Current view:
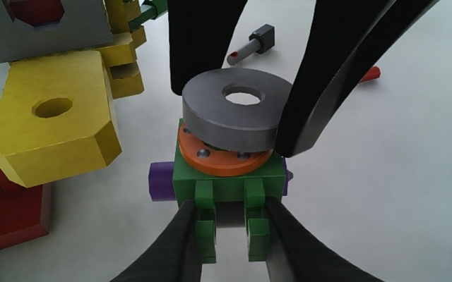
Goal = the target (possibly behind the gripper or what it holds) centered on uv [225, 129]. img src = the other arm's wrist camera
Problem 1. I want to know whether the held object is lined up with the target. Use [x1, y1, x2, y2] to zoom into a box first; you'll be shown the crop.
[100, 0, 350, 250]
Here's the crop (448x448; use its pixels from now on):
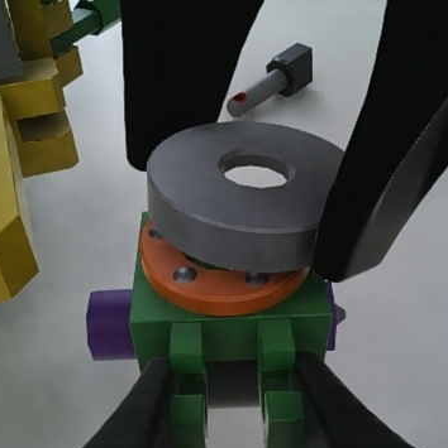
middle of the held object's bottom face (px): (252, 207)
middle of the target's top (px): (225, 232)
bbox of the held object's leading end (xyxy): [147, 157, 355, 274]
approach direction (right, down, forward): [0.03, 0.72, 0.69]
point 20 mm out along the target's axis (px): (221, 159)
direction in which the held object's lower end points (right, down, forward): [-0.06, 0.79, 0.61]
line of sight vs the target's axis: 48°
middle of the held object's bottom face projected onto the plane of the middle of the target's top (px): (252, 224)
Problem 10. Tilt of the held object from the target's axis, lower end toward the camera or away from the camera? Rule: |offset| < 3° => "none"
toward
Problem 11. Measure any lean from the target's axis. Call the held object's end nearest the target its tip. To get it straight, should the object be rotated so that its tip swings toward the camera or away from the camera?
Away from the camera
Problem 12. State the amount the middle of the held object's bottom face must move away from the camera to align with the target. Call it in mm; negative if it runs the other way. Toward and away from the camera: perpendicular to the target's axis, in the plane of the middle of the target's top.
-3
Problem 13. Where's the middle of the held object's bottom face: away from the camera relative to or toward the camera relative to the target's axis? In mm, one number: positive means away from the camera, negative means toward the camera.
3
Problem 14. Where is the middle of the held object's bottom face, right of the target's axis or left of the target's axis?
right
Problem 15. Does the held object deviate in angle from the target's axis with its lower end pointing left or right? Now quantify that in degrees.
6° left
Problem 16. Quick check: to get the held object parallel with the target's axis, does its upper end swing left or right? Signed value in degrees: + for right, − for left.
-6
